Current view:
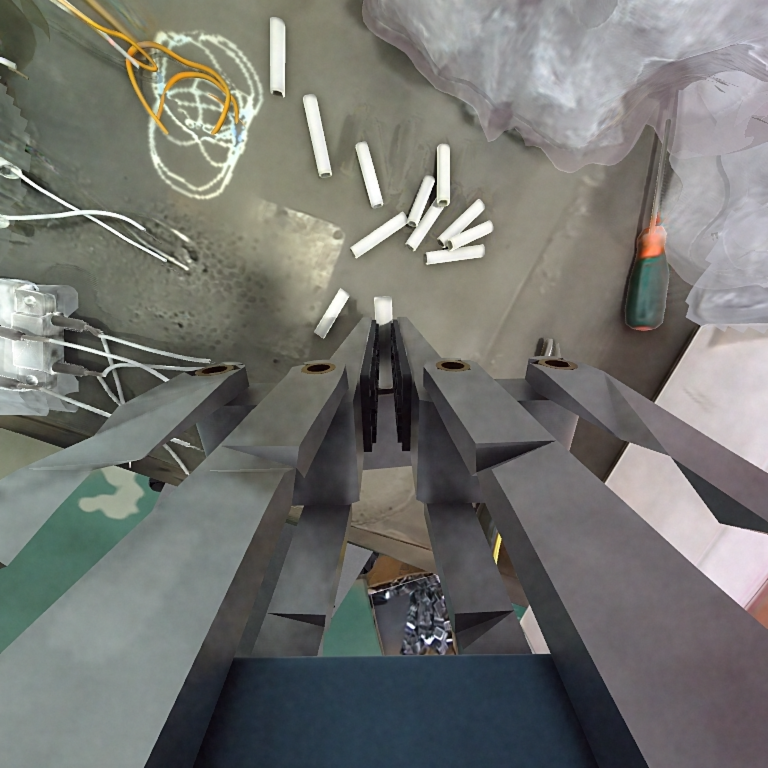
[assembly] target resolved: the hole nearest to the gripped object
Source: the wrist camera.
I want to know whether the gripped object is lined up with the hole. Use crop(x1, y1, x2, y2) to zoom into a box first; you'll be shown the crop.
crop(330, 330, 440, 440)
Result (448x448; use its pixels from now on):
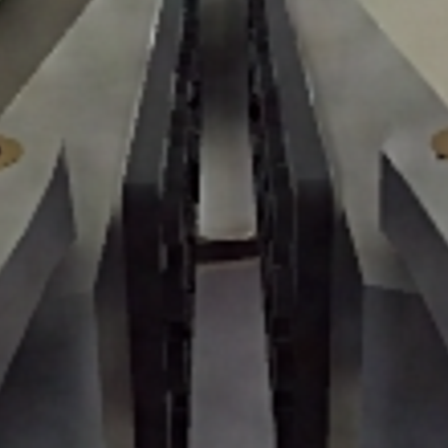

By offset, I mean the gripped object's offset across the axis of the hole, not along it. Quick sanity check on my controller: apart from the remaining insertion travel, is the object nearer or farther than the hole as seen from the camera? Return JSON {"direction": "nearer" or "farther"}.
{"direction": "nearer"}

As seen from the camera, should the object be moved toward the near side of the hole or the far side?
far

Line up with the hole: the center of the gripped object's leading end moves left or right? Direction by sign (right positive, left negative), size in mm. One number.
-0.5

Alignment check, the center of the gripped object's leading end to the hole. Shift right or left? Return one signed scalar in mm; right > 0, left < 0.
-0.5

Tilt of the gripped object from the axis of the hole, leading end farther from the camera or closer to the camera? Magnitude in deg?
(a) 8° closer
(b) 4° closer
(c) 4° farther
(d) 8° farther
d

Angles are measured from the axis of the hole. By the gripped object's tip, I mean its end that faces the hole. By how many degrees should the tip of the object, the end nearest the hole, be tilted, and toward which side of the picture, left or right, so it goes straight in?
3° to the right

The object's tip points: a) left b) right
a

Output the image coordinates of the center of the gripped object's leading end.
[228, 231]

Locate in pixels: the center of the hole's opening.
[226, 250]

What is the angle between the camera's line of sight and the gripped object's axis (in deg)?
69

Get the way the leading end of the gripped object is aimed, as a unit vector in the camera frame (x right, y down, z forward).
[0.04, 0.94, 0.34]

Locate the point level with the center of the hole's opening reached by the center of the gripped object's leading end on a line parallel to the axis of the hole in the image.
[231, 258]

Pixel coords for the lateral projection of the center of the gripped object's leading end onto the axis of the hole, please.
[223, 224]

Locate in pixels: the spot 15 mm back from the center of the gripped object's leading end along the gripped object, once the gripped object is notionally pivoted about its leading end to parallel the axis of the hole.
[217, 107]
